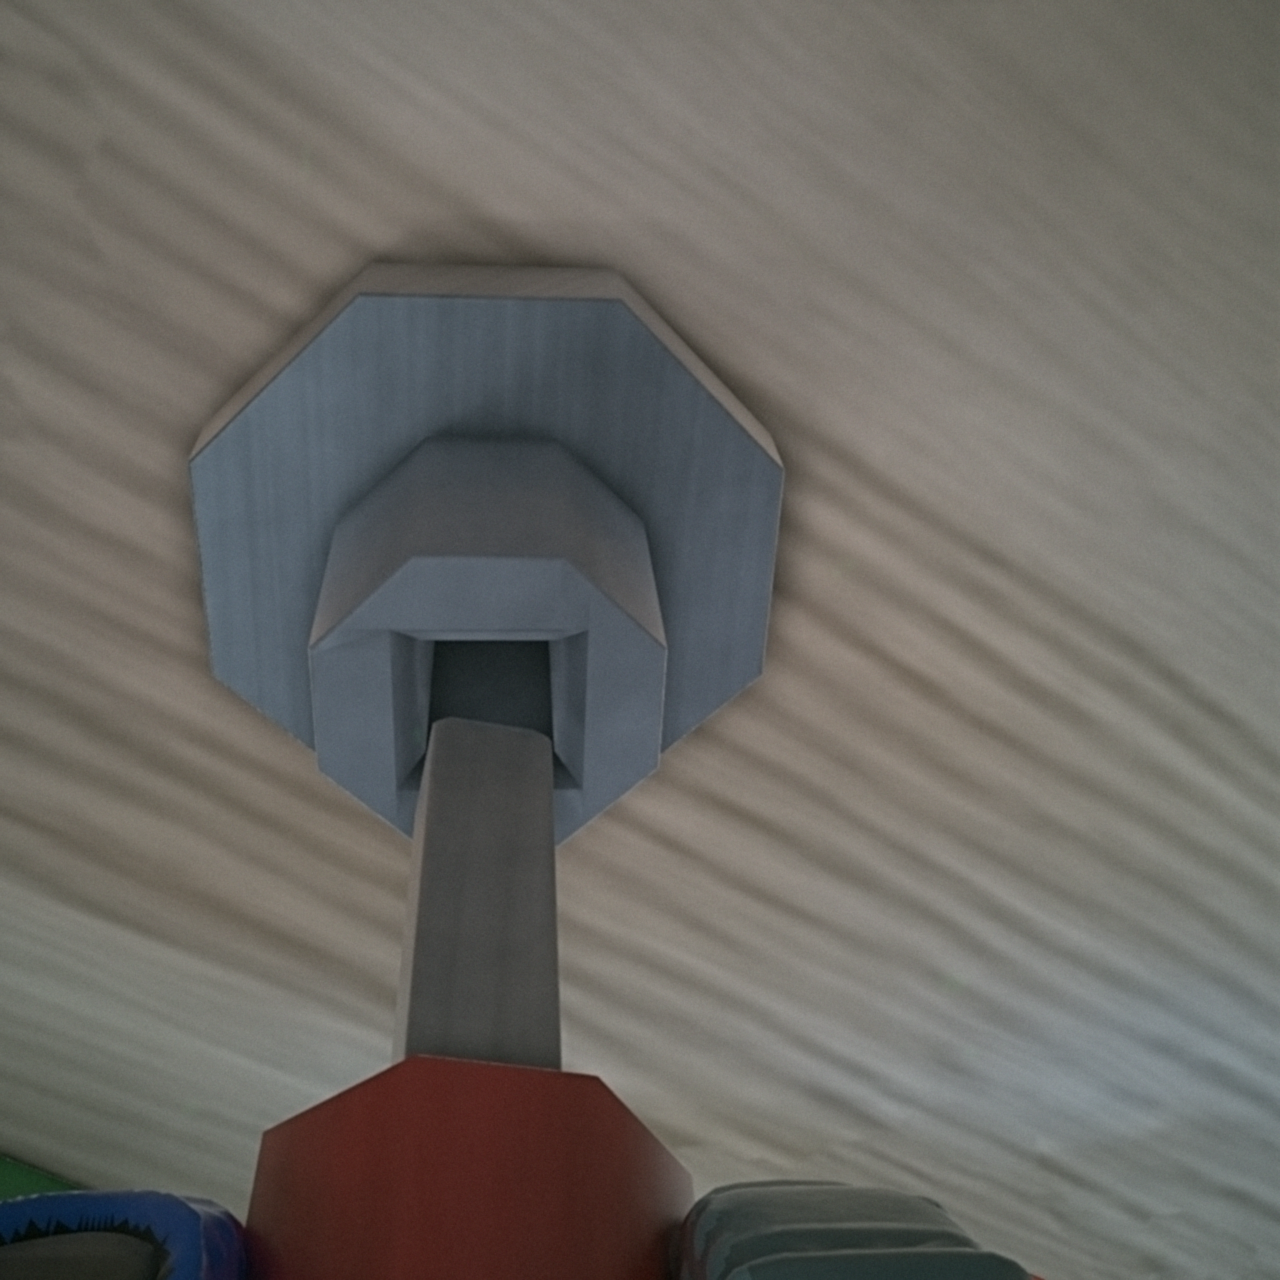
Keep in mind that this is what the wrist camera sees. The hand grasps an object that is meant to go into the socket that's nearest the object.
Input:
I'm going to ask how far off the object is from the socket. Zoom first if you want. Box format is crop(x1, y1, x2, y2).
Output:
crop(190, 540, 830, 1180)
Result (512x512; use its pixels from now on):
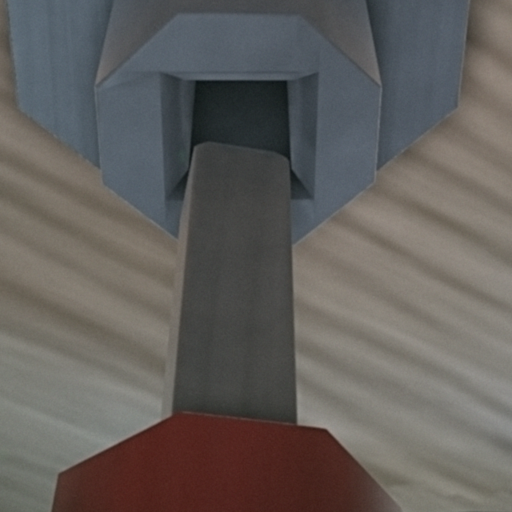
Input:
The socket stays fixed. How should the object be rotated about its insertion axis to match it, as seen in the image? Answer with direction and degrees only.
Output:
counterclockwise 11 degrees
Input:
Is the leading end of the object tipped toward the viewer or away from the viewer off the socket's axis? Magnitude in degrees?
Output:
1° toward
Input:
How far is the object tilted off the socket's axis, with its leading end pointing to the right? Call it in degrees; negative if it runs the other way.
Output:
0
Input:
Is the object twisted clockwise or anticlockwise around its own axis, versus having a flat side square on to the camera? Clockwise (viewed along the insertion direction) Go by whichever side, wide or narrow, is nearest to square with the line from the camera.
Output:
clockwise
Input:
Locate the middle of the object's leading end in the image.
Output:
(234, 174)
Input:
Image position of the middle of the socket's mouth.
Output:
(239, 137)
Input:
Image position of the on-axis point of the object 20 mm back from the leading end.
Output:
(228, 348)
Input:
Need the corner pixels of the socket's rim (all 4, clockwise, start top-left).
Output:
(166, 77), (311, 77), (308, 194), (171, 195)
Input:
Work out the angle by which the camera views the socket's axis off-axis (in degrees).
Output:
33
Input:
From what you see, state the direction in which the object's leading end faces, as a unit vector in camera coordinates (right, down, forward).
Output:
[-0.07, -0.52, 0.85]
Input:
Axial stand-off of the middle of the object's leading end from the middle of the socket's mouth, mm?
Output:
5.3 mm
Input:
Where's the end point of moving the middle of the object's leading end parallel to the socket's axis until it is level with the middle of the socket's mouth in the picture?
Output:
(235, 139)
